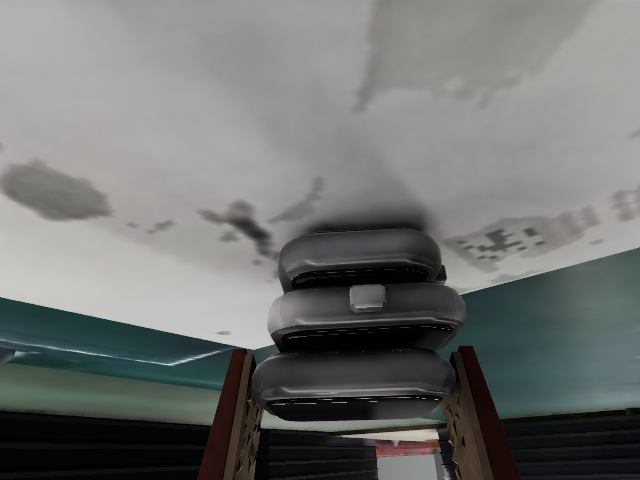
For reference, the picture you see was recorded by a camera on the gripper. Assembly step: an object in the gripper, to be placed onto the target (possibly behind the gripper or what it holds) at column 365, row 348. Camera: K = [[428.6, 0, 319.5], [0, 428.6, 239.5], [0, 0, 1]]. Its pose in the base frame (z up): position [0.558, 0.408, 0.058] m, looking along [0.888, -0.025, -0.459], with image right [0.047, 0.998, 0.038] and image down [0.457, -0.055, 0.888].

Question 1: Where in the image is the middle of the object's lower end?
[350, 359]
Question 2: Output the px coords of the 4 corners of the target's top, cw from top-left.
[275, 335], [462, 325], [433, 358], [292, 365]
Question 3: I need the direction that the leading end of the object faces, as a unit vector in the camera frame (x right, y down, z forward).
[-0.02, -0.87, 0.49]
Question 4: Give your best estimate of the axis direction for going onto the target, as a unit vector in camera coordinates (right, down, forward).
[-0.04, -0.89, 0.46]
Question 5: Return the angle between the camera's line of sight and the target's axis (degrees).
77
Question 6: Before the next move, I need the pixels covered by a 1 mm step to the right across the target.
3.6
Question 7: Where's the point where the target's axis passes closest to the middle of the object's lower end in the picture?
[365, 355]
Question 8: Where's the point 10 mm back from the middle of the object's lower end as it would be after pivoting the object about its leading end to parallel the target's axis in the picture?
[353, 396]
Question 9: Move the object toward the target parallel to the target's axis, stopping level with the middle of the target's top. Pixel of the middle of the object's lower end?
[350, 353]
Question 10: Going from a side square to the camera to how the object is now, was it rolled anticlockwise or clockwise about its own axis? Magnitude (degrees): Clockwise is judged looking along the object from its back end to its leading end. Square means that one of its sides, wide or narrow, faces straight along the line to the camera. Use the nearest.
1° clockwise
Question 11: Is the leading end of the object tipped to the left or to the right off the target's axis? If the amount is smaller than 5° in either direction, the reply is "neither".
neither
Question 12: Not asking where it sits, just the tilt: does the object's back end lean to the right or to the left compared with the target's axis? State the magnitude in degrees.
1° left
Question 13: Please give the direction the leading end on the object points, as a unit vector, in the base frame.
[0.04, 0.02, -1.00]
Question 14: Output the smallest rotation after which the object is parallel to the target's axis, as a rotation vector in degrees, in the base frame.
[-1, 2, 0]
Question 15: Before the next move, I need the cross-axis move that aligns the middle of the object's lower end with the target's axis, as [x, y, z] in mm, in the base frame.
[-5.0, 4.0, 0.0]
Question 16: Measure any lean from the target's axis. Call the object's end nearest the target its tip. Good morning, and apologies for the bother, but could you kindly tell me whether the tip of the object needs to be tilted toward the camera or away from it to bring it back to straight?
Toward
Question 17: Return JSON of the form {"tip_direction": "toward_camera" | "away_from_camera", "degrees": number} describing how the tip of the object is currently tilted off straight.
{"tip_direction": "away_from_camera", "degrees": 2}
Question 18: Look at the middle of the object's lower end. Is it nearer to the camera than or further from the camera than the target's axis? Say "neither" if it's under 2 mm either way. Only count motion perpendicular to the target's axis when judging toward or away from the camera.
Further
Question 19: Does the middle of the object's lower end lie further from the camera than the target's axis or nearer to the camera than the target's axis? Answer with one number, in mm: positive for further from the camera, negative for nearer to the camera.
4.8
